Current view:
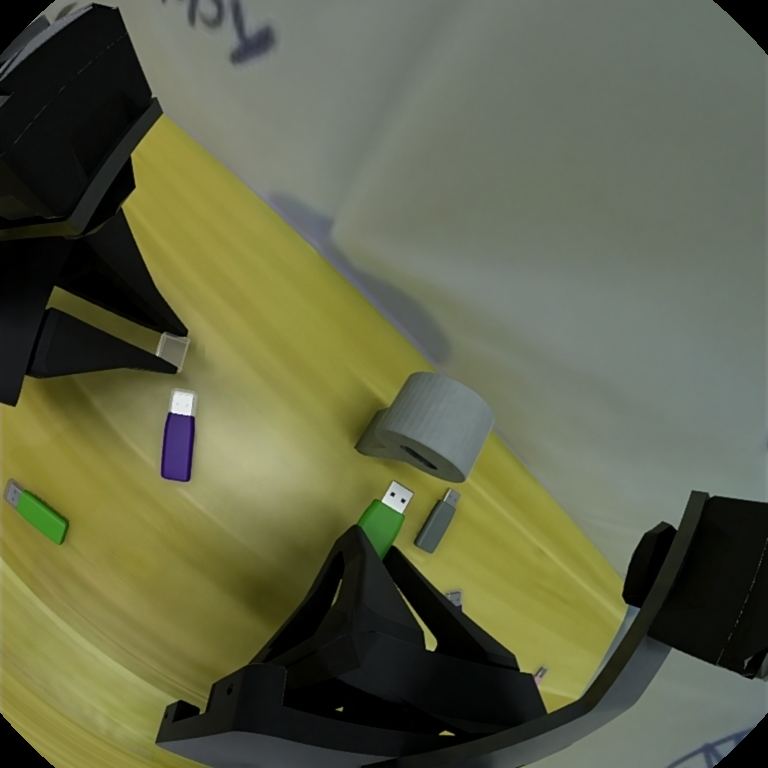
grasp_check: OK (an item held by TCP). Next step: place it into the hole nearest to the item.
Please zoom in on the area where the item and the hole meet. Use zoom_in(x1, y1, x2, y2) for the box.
zoom_in(310, 400, 470, 560)
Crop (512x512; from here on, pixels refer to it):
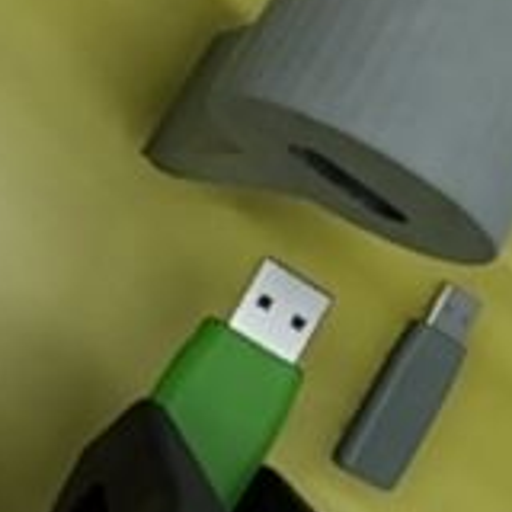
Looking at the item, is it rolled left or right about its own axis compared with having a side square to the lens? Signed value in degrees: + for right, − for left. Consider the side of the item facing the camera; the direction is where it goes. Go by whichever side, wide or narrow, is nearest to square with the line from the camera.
18
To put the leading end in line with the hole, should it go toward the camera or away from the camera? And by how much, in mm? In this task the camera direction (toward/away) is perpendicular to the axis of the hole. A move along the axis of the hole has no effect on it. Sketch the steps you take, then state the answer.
Leading end at [297, 275], hole at [349, 185]
Gap along the axis ≈ 14.3 mm
Pushed straight in, it lands at [345, 191]
Its miss has a component of 7.4 px away from the camera
Scale that way ≈ 1.6 px/mm
Offset = 7.4 / 1.6 = 4.6 mm
Answer: 4.6 mm toward
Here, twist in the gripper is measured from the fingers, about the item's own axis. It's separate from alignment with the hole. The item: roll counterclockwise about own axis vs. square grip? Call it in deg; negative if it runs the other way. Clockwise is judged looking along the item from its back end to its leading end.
9
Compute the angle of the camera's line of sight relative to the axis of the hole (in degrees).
77
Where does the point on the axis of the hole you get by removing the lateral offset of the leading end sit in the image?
[299, 271]
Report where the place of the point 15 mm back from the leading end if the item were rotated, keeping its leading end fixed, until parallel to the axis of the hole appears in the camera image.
[244, 365]
